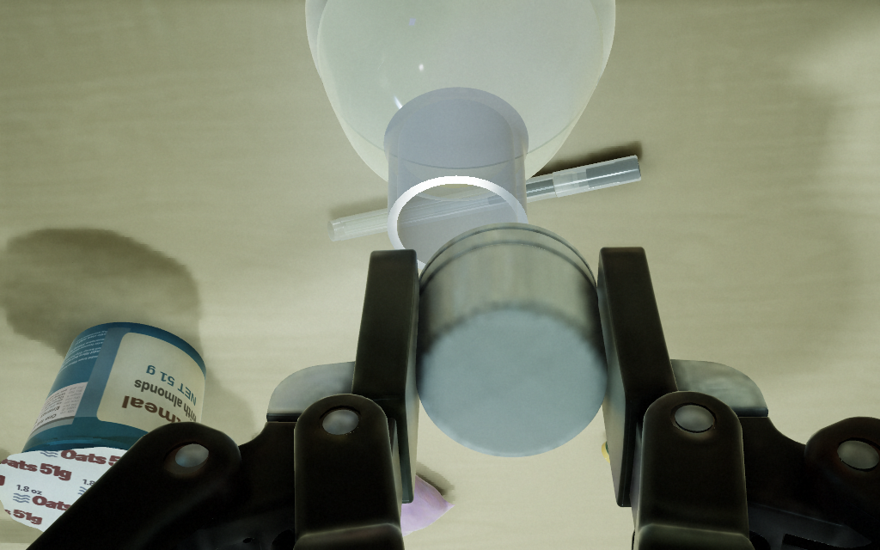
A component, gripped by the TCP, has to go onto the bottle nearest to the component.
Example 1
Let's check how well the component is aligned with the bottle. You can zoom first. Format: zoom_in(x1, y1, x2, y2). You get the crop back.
zoom_in(240, 100, 690, 550)
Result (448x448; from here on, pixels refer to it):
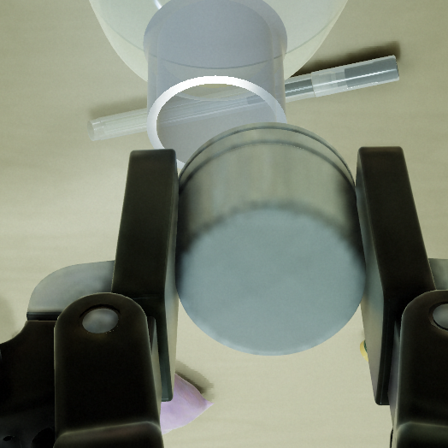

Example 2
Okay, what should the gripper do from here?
Tilt the component's tail end 18° away from the camera, pivoting on its leading end. Shift the component 7.9 mm left and 6.3 mm towards the camera. Then slide it straight on.
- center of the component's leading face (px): (263, 201)
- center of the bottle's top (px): (217, 129)
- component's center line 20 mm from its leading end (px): (266, 267)
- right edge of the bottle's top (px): (288, 128)
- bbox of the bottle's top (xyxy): [147, 76, 288, 176]
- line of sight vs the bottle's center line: 44°
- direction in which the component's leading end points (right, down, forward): [0.04, -0.49, 0.87]
